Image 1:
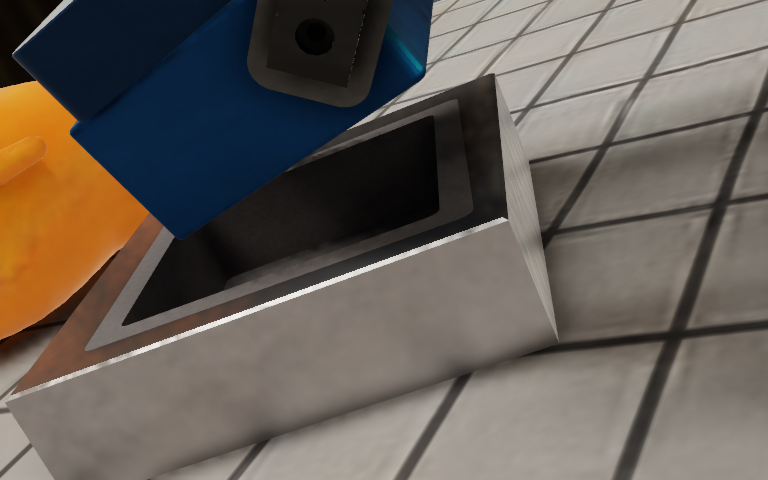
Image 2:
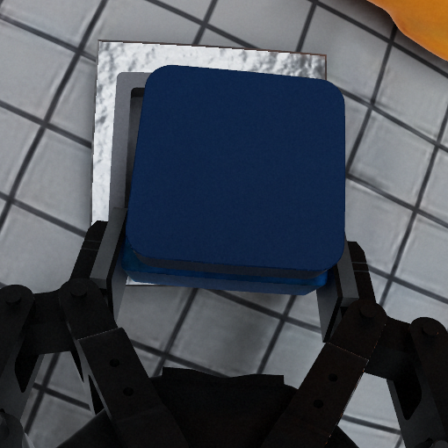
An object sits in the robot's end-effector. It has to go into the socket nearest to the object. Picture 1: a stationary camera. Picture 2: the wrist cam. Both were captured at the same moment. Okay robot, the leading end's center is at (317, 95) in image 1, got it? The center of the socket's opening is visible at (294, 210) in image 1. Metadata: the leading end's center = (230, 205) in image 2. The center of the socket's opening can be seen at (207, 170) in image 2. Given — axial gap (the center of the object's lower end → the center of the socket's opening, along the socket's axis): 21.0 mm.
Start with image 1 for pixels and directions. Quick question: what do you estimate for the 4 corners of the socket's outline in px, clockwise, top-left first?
(192, 208), (444, 109), (437, 213), (108, 334)
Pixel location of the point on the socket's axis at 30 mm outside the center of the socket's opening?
(235, 89)
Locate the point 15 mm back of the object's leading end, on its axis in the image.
(271, 44)
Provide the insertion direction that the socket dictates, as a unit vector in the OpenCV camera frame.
[0.39, 0.86, 0.34]
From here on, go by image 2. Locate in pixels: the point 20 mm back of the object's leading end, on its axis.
(233, 191)
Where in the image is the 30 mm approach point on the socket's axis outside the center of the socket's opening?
(220, 165)
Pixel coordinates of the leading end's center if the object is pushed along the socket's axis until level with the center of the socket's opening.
(220, 205)
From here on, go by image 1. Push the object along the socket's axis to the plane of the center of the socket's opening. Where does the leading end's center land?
(356, 179)
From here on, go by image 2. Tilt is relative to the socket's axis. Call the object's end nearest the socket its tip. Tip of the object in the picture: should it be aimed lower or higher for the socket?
higher
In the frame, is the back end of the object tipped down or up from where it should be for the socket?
up
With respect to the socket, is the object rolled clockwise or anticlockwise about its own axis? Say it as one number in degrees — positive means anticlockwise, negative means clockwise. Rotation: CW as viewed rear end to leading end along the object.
-8.0
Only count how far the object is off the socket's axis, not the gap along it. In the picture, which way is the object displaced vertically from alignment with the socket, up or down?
Down
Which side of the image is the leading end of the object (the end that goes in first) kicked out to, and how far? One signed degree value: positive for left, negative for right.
-7.2°
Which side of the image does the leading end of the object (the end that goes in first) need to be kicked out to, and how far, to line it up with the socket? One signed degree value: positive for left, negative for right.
7.2°
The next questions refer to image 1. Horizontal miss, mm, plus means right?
16 mm
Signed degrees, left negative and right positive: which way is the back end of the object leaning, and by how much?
-16.7°
